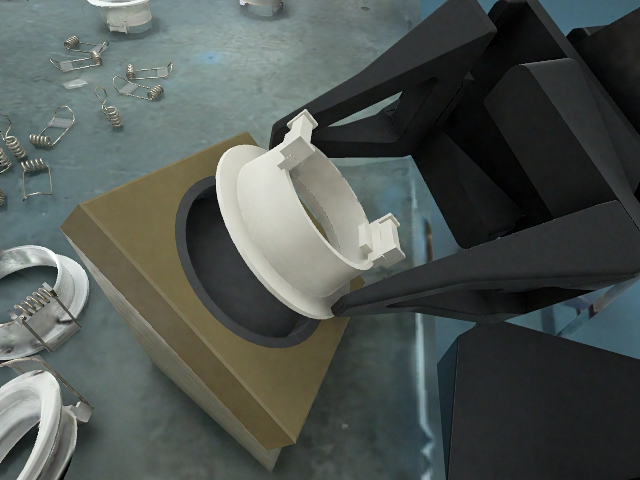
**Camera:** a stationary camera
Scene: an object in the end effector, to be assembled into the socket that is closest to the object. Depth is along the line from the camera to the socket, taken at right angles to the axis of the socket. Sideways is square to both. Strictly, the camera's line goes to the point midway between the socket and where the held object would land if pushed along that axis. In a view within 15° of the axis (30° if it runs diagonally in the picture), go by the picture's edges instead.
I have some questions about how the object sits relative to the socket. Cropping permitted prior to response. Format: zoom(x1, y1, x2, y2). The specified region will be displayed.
zoom(20, 100, 400, 480)
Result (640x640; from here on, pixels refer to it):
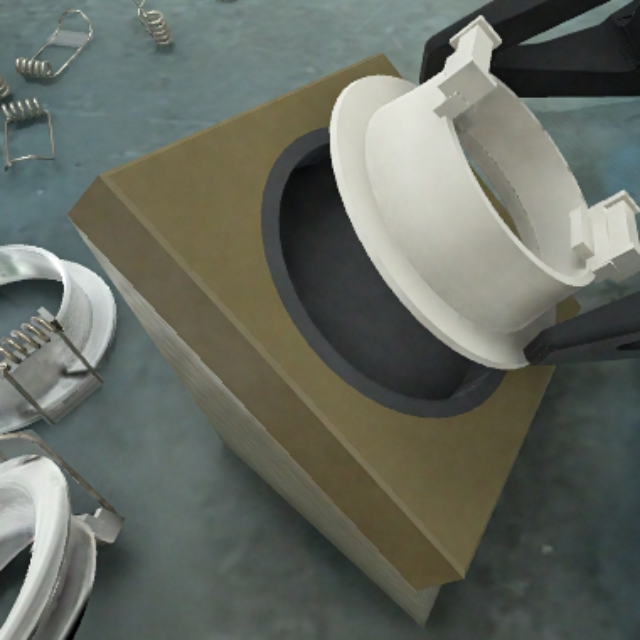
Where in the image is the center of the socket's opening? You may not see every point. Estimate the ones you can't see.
[407, 261]
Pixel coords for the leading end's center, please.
[453, 218]
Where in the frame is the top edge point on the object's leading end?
[364, 80]
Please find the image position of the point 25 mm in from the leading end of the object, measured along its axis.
[559, 151]
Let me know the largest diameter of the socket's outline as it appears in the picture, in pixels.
288 px
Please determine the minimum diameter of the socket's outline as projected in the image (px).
190 px
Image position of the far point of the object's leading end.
[505, 184]
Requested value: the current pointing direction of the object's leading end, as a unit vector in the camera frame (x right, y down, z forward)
[-0.78, 0.46, 0.42]
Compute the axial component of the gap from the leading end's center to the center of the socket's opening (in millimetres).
23 mm
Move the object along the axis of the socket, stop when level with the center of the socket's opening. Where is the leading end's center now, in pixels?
[380, 268]
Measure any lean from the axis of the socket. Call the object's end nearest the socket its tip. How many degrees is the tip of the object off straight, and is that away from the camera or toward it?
7°, toward the camera
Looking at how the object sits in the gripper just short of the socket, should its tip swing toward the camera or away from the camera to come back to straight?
Its tip should swing 7° away from the camera.
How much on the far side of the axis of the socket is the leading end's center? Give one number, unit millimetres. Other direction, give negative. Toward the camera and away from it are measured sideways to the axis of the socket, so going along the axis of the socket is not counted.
-8
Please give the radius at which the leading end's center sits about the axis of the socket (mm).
9 mm
